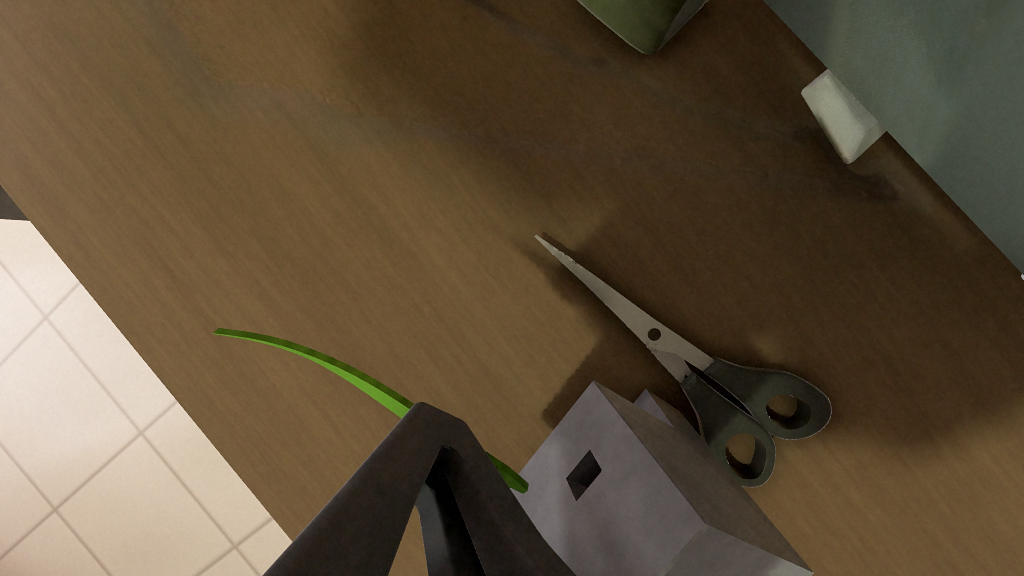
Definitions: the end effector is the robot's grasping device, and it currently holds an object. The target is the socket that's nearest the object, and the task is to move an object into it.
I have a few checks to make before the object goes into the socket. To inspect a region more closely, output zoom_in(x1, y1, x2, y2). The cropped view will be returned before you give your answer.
zoom_in(500, 396, 680, 576)
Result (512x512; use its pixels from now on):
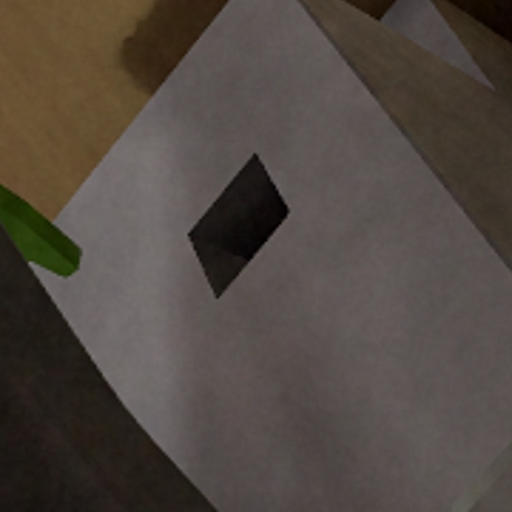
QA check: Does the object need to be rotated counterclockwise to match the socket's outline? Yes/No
Yes
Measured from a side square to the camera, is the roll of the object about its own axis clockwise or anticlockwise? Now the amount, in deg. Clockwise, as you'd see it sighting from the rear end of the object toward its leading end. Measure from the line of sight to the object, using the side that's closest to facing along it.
Anticlockwise, 33.5°
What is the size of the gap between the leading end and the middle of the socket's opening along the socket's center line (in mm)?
17 mm
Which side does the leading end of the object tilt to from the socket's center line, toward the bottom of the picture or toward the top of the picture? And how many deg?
Down, 8.6°
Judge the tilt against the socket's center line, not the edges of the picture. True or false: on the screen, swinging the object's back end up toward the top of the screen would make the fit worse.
True
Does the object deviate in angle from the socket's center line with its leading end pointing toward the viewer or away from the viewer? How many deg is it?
Toward, 13.6°
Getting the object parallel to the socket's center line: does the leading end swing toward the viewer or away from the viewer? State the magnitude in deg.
Away, 13.6°
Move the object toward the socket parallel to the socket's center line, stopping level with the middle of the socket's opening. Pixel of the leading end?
x=211, y=317
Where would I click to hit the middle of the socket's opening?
x=236, y=223
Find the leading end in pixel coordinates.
x=74, y=263
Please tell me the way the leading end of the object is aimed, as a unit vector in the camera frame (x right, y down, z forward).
[0.82, 0.57, 0.09]
